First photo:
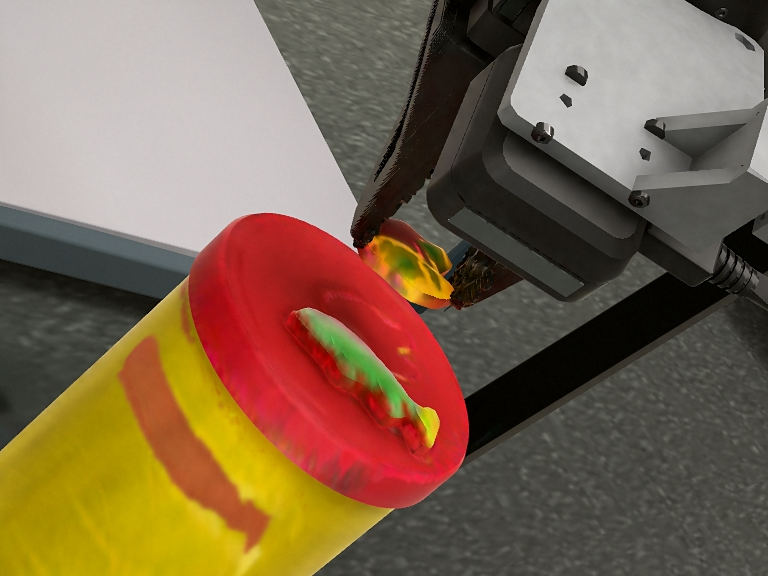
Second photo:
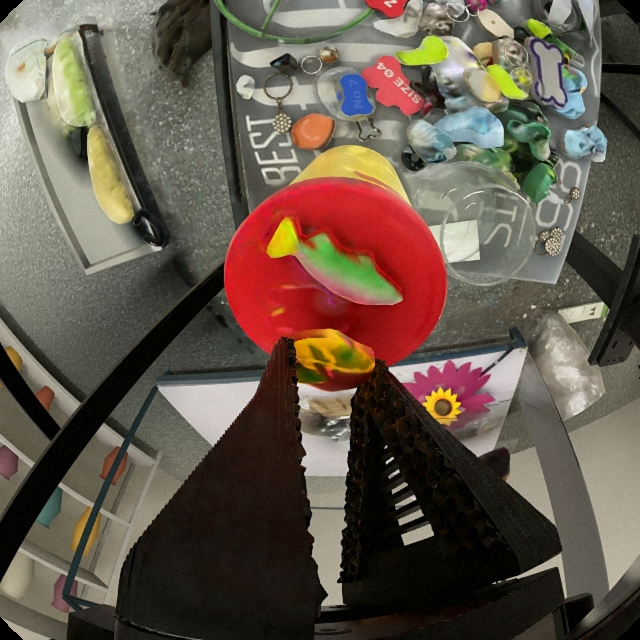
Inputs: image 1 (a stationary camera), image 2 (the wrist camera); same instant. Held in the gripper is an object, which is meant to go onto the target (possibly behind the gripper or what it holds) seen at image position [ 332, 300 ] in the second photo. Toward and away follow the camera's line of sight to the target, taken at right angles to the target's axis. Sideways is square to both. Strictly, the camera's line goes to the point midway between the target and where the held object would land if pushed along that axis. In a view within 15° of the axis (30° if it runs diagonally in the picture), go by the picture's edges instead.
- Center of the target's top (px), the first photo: (350, 340)
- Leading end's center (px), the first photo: (402, 267)
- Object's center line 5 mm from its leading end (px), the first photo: (414, 255)
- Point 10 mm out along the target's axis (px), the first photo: (376, 317)
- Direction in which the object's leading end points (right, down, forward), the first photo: [-0.62, 0.63, 0.46]
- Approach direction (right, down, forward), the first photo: [-0.67, 0.61, 0.42]
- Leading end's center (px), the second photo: (326, 357)
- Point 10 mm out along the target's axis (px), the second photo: (330, 317)
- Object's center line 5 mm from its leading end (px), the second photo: (326, 368)
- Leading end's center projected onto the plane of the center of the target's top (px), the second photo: (332, 316)
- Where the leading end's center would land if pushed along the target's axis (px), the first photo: (345, 319)
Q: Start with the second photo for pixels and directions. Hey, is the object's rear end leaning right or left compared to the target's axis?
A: Right
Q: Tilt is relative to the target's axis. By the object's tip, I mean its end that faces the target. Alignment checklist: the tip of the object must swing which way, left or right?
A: right
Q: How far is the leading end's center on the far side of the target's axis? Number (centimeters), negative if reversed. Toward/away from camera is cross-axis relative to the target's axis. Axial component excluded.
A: +0.76
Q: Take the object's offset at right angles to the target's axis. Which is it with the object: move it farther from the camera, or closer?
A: Move it closer to the camera, 7.6 mm.
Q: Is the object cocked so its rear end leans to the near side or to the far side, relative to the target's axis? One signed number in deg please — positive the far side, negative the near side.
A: 0
